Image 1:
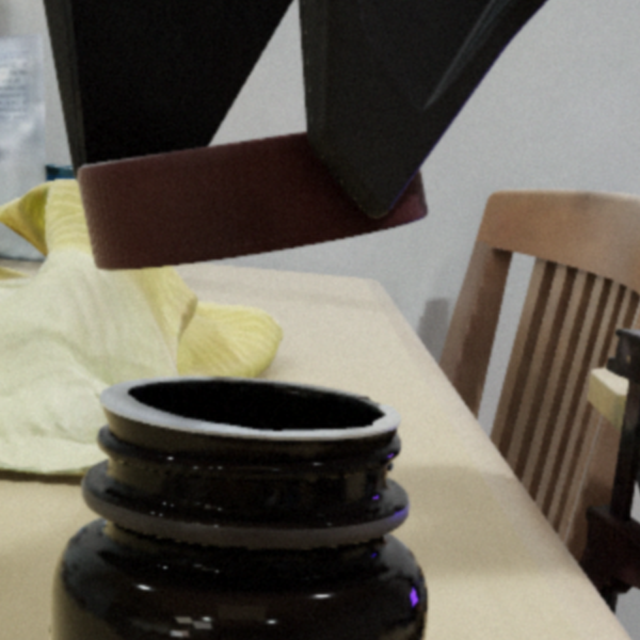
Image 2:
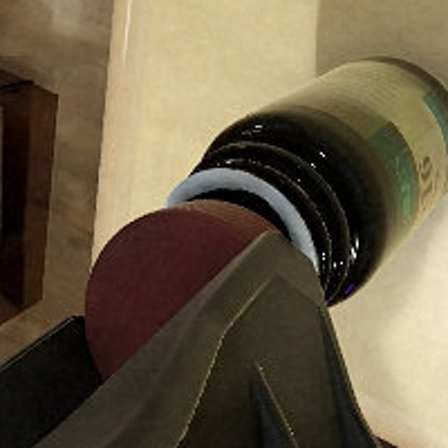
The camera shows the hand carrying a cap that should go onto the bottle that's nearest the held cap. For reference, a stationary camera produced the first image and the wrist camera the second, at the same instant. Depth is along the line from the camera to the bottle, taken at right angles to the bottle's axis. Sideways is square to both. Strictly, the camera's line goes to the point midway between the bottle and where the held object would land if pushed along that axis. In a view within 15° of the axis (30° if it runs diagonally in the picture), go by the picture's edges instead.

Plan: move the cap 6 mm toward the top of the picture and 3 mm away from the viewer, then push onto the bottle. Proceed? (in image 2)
Not yet. Tilt the cap's rear end 8° toward the bottom of the picture and 12° away from the viewer, pivoting on its leading end. Then make that move, and slide it straight on.
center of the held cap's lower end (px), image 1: x=264, y=239
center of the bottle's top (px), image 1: x=253, y=402
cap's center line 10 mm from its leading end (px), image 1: x=247, y=154
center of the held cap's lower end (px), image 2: x=212, y=313
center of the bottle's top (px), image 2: x=233, y=256
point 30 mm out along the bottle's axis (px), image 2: x=145, y=325
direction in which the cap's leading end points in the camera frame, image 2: [0.45, -0.16, 0.88]
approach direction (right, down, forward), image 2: [0.50, -0.38, 0.78]
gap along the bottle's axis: 19 mm
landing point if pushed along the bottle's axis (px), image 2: x=262, y=270
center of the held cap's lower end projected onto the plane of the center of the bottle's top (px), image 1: x=256, y=392
